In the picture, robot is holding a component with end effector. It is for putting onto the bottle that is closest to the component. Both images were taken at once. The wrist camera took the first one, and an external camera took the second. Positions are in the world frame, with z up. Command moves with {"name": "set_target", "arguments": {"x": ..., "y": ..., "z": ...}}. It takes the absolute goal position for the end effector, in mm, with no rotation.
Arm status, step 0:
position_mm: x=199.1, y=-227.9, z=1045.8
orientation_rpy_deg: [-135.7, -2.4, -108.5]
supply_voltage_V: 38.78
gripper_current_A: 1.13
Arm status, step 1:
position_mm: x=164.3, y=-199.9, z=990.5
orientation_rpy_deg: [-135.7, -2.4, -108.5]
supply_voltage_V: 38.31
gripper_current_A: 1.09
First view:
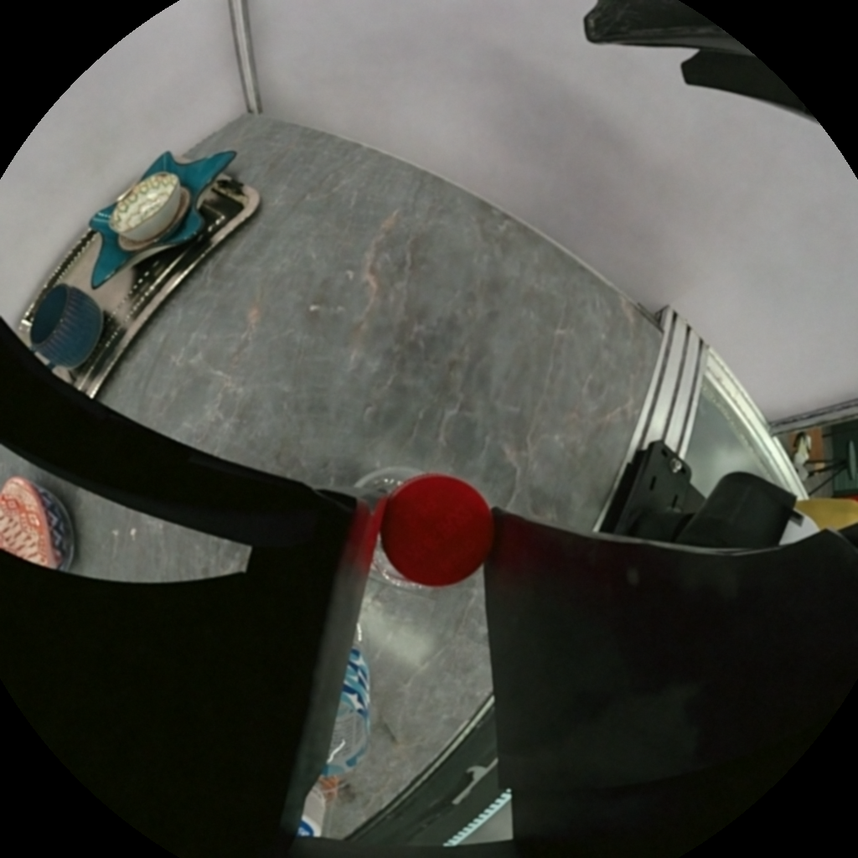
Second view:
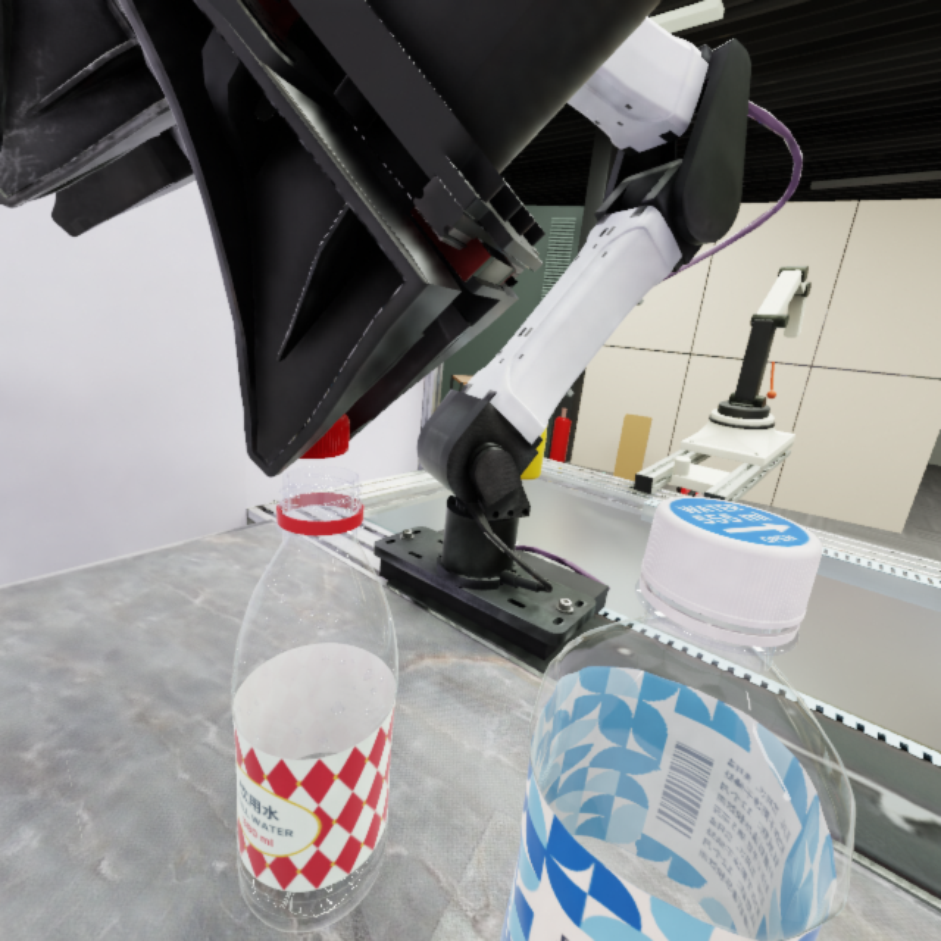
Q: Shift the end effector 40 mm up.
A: {"name": "set_target", "arguments": {"x": 164.3, "y": -199.9, "z": 1030.5}}
